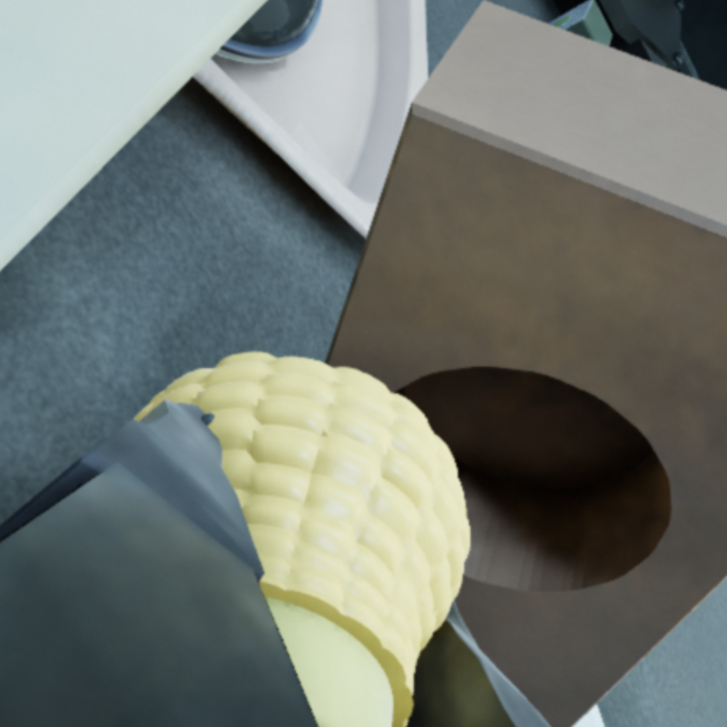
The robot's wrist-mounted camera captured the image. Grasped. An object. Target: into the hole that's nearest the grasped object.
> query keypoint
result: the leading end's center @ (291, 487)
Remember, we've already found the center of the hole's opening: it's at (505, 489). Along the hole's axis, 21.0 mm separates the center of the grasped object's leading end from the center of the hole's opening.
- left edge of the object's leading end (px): (128, 447)
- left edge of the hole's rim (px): (363, 433)
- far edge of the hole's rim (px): (462, 575)
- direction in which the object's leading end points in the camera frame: [0.14, -0.56, 0.82]
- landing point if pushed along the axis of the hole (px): (349, 377)

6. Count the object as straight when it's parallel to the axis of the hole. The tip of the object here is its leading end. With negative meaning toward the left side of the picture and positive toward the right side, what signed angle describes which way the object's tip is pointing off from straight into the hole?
-11.6°

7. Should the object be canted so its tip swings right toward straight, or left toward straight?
Right

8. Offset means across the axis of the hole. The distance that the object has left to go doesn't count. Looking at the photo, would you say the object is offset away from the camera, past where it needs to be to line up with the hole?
No

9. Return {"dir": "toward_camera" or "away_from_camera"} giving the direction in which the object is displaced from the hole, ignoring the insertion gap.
{"dir": "toward_camera"}

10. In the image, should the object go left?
No

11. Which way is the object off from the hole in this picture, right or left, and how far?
Left, 24.5 mm

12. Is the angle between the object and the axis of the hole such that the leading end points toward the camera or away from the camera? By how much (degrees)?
7.2 degrees away

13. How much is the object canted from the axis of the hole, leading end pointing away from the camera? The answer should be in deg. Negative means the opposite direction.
7.2
